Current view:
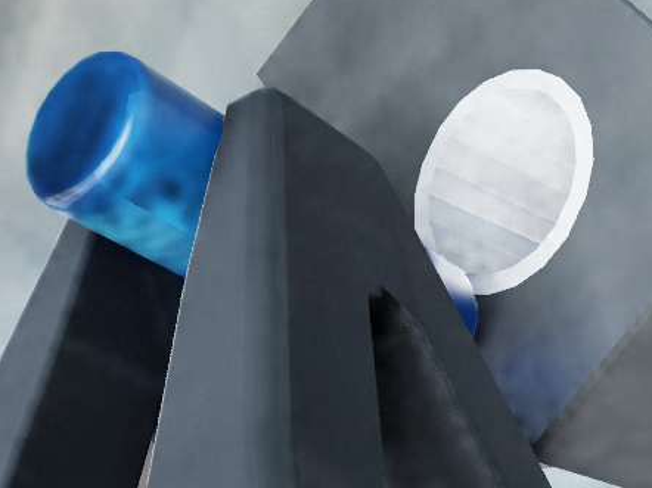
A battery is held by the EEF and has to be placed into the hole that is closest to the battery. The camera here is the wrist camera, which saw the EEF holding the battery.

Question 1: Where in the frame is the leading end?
(430, 328)

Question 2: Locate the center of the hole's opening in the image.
(499, 179)

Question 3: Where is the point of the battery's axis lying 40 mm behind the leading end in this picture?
(101, 145)

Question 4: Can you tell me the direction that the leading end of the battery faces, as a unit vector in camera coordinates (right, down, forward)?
[0.55, 0.48, 0.68]

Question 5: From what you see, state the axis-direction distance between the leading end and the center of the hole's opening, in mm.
2.0 mm

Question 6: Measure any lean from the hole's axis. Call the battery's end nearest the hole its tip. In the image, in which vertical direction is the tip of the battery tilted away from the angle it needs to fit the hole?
Down

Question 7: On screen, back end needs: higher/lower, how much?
Lower, 6°

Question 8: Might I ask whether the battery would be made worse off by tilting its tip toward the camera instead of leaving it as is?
No
